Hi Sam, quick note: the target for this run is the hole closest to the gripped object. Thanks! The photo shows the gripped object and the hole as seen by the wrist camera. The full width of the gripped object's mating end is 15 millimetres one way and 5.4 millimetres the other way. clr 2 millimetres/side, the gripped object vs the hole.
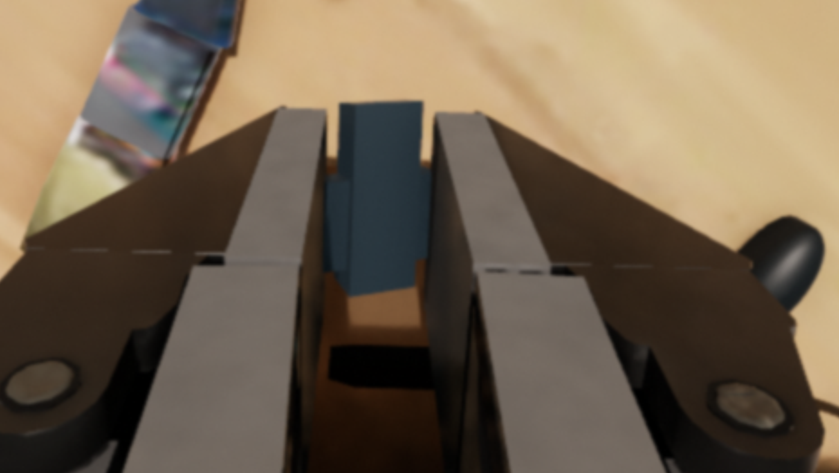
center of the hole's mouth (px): [398, 366]
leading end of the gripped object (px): [374, 284]
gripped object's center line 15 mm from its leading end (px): [377, 170]
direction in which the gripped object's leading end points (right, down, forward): [-0.02, 0.98, 0.18]
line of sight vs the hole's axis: 54°
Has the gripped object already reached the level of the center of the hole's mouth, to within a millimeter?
no
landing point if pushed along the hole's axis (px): [371, 374]
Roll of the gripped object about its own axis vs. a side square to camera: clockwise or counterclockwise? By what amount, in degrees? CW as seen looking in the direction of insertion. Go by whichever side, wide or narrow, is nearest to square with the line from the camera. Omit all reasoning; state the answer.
26° counterclockwise
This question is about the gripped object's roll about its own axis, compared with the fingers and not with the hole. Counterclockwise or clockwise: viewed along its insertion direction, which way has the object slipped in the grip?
It has slipped counterclockwise in the grip.
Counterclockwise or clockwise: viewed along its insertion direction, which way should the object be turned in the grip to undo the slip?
It should be turned clockwise in the grip.
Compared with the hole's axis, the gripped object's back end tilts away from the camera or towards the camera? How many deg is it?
7° away
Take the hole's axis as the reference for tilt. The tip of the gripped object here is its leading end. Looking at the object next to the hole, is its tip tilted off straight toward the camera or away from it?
Its tip is tilted off toward the camera.
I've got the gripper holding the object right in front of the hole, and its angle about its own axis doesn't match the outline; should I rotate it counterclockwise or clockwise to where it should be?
Rotate it 25° clockwise.
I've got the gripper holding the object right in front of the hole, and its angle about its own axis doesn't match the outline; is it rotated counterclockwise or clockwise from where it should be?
It's rotated 25° counterclockwise from where it should be.
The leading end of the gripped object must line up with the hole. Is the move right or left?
right
